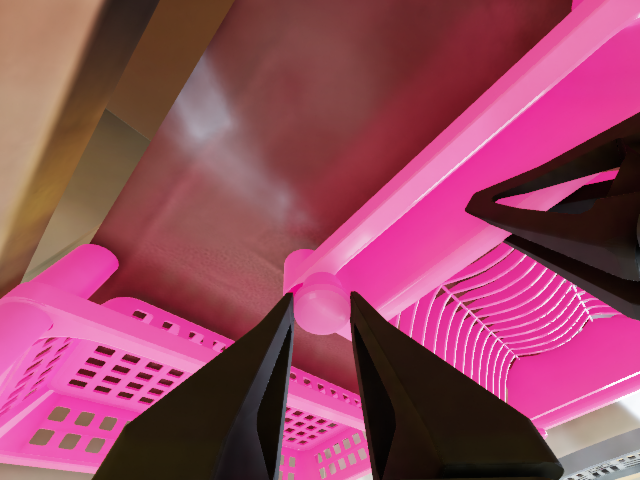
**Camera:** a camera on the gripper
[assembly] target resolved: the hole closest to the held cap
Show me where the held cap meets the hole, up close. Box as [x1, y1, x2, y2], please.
[260, 210, 390, 340]
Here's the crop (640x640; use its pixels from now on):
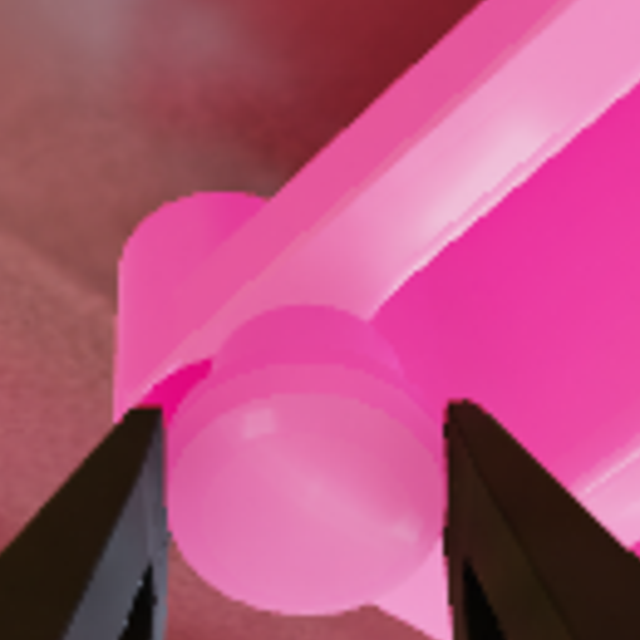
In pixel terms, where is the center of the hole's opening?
(230, 430)
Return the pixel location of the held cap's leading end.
(305, 388)
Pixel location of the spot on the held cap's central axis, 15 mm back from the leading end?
(305, 475)
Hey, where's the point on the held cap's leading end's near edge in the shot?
(298, 304)
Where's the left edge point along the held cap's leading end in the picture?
(208, 395)
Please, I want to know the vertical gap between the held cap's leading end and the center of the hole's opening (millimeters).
5.6
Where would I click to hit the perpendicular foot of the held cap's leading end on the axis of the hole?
(233, 464)
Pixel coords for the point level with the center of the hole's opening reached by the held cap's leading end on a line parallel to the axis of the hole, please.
(300, 355)
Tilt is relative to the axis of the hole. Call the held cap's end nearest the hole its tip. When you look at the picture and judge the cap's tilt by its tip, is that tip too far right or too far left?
The tip is too far right.
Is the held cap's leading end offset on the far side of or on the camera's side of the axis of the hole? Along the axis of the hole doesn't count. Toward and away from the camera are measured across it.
camera's side
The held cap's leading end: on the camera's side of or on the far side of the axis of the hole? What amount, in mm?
10.3 mm to the camera's side
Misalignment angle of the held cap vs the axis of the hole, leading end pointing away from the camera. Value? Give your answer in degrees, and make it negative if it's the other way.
9
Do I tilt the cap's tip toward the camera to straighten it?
Yes.
